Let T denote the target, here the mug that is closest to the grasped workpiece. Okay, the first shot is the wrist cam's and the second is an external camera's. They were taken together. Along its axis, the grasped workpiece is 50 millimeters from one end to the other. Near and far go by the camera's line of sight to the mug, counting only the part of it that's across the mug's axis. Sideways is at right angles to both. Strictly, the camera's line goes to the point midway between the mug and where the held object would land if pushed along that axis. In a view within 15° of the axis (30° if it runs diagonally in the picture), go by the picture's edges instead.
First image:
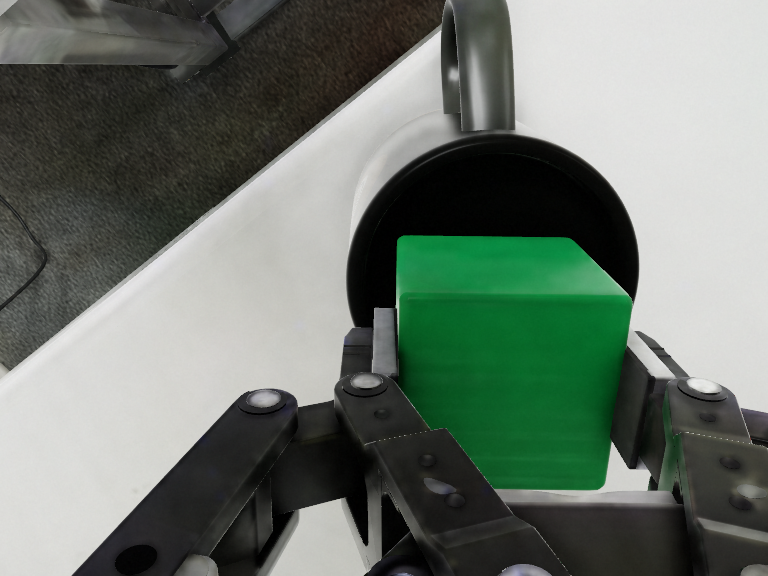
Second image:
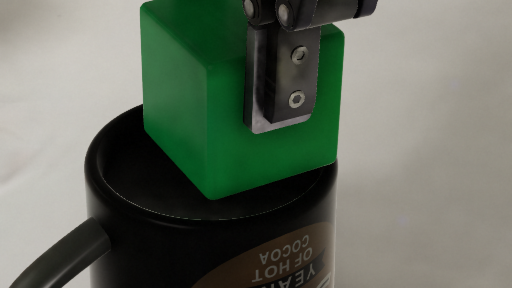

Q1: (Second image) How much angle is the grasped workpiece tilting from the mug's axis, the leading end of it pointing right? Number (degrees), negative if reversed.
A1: -1
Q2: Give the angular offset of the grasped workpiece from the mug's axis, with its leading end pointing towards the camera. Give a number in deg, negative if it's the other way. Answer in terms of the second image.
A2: 0
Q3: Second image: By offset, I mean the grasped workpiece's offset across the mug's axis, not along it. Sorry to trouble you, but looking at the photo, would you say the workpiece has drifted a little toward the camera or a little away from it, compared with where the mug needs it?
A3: away
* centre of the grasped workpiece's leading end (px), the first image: (479, 315)
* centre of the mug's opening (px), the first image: (493, 286)
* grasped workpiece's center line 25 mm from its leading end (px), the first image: (492, 352)
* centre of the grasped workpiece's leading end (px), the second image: (238, 146)
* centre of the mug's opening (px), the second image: (211, 152)
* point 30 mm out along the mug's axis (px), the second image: (210, 75)
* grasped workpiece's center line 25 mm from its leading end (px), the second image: (239, 83)
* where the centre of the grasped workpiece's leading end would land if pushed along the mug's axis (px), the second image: (238, 151)
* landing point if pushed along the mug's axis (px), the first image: (478, 313)
